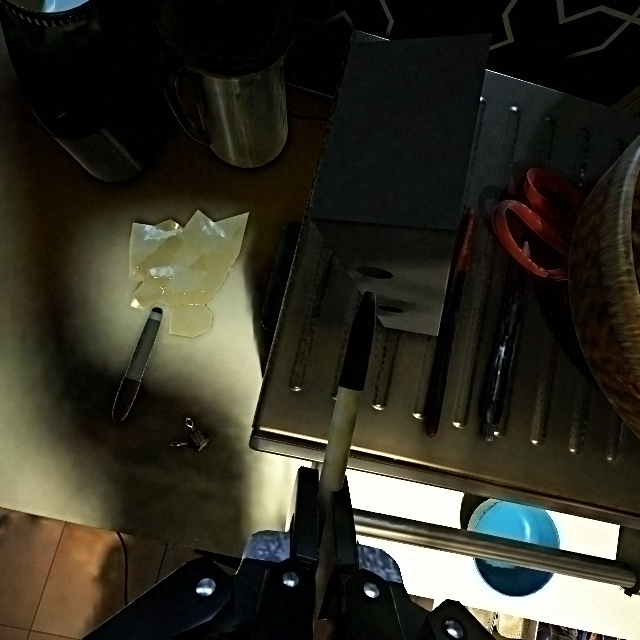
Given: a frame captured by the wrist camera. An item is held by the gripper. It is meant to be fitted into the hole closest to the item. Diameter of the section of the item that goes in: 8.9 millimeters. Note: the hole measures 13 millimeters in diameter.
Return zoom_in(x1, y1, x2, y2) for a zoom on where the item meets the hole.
zoom_in(310, 250, 440, 380)
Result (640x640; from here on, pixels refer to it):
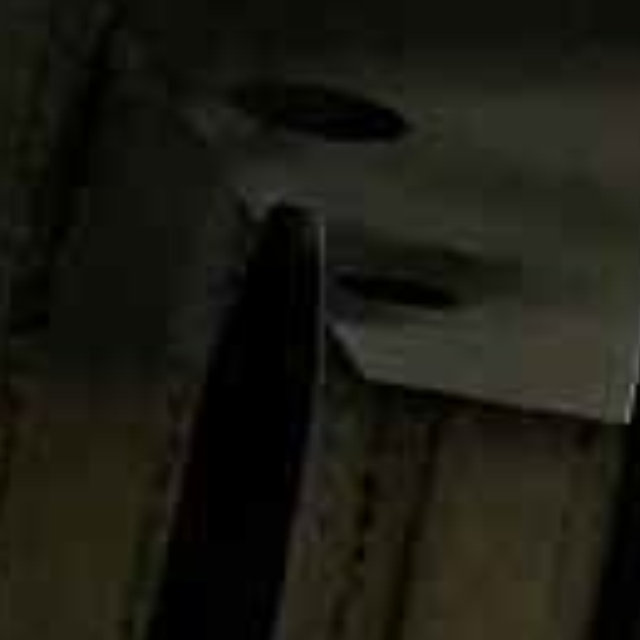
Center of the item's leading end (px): (297, 209)
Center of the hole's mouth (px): (315, 112)
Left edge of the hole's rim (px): (225, 96)
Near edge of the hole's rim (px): (321, 86)
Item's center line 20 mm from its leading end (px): (240, 484)
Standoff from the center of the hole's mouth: 6.7 mm
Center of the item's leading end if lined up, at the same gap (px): (297, 204)
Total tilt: 2°
